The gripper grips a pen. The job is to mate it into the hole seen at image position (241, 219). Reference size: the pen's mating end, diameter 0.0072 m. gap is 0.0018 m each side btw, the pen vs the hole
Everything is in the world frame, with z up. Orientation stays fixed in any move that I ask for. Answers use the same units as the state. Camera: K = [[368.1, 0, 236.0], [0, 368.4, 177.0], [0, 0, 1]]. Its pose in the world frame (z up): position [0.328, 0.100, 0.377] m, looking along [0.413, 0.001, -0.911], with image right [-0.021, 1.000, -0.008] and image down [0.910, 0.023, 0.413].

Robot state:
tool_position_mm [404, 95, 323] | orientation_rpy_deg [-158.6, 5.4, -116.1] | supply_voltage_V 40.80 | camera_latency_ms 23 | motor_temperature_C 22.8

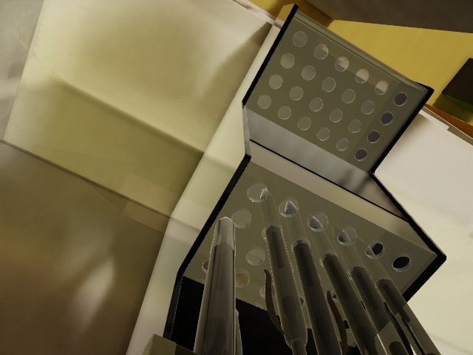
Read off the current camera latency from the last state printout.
23 ms
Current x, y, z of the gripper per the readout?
[404, 95, 323]
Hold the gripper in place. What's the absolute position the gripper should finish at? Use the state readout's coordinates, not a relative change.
[404, 95, 323]
